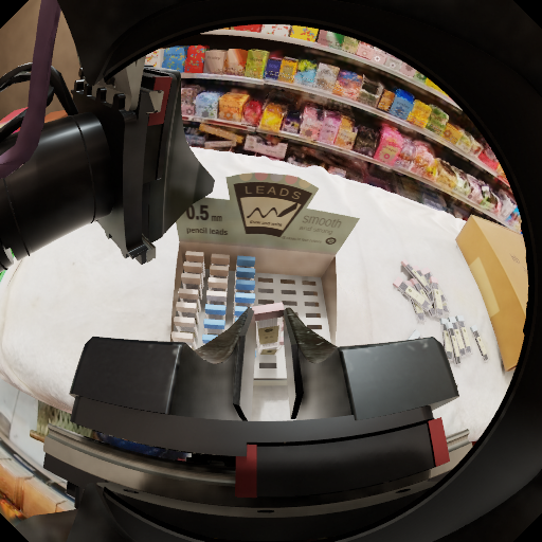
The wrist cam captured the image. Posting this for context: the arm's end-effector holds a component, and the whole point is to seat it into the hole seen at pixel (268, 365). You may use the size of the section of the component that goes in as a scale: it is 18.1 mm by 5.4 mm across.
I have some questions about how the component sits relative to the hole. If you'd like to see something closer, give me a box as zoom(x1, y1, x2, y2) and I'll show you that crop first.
zoom(210, 290, 320, 400)
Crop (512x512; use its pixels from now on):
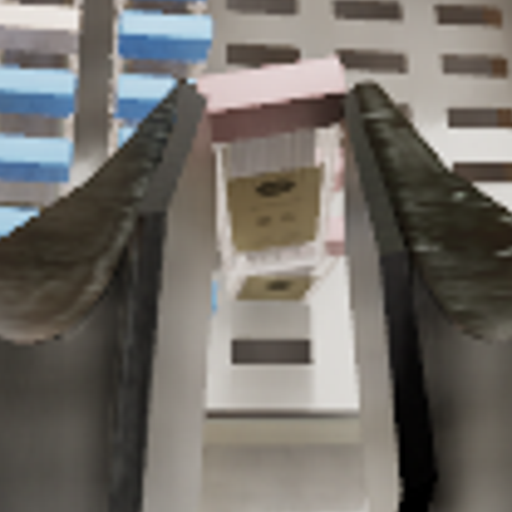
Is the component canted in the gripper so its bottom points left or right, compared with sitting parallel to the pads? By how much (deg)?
Left, 0.4°
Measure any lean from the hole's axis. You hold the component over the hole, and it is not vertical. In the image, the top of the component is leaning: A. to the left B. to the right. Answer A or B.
A
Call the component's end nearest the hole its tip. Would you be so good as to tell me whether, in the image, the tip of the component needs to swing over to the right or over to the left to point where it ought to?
It needs to swing 10.0° over to the left.
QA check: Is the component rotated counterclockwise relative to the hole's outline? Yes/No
Yes
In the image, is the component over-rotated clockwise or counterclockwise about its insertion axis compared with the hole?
counterclockwise
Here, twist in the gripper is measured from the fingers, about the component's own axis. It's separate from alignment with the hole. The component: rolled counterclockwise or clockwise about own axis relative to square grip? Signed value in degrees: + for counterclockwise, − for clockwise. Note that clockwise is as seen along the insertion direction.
9.0
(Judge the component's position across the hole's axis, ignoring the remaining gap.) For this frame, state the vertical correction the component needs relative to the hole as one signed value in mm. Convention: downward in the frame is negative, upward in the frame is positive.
-8.0 mm
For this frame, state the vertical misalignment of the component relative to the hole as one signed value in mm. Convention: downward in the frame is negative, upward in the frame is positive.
+8.0 mm
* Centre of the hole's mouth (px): (271, 351)
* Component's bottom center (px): (273, 258)
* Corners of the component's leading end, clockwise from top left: (221, 252), (319, 237), (325, 264), (225, 280)
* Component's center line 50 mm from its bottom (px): (272, 155)
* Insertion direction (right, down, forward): [-0.18, 0.56, 0.81]
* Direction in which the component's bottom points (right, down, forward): [-0.01, 0.56, 0.83]
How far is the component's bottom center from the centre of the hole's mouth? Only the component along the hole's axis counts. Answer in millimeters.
Can't tell exactly from this far: roughly 25 to 50 mm. A closer look would help.
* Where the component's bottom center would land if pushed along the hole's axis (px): (241, 313)
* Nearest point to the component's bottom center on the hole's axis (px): (308, 303)
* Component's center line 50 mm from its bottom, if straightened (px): (333, 153)
